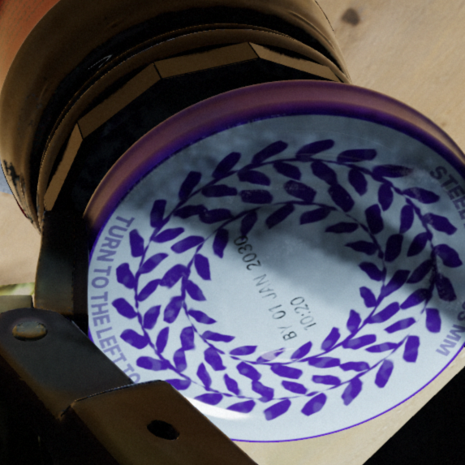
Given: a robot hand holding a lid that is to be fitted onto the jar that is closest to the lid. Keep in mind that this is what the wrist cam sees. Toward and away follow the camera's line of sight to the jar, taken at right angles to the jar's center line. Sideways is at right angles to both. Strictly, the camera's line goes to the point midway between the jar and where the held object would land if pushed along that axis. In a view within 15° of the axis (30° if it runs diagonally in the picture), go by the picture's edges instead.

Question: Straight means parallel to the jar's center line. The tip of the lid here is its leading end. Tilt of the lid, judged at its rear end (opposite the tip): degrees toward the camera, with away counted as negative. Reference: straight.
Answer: 7°
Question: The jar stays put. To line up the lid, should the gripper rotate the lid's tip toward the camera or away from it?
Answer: Rotate the tip 7° toward the camera.
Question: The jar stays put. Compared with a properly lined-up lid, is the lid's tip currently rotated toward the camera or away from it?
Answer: The tip is rotated 7° away from the camera.
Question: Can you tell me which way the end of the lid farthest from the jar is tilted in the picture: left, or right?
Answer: Left
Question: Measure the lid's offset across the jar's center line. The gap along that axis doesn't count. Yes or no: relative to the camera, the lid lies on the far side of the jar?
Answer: Yes
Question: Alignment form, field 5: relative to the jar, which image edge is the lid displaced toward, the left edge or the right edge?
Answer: Right edge
